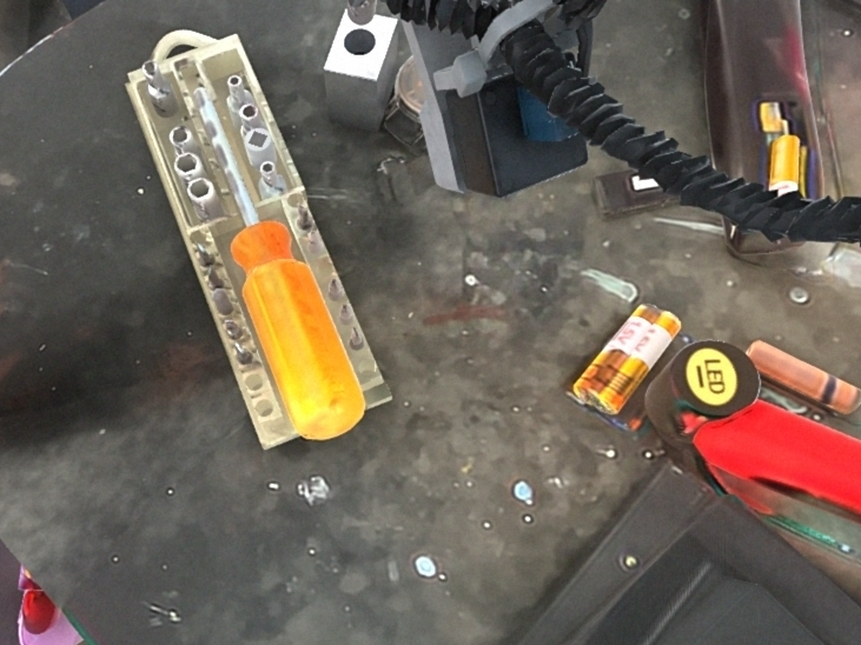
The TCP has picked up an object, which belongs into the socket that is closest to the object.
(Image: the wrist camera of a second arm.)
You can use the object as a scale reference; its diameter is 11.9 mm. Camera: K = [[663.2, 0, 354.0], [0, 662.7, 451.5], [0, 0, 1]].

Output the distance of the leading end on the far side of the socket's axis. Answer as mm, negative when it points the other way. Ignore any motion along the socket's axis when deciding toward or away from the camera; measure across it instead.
-2.8

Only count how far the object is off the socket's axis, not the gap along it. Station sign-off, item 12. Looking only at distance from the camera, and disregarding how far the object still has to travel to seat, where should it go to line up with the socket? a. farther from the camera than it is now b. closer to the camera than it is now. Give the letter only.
a

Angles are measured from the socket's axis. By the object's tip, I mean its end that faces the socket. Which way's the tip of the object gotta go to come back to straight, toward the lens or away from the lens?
Toward
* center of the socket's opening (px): (359, 42)
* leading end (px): (360, 12)
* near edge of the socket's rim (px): (360, 55)
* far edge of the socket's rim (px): (359, 28)
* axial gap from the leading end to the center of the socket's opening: 18.2 mm
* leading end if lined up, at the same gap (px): (358, 6)
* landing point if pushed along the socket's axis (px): (362, 47)
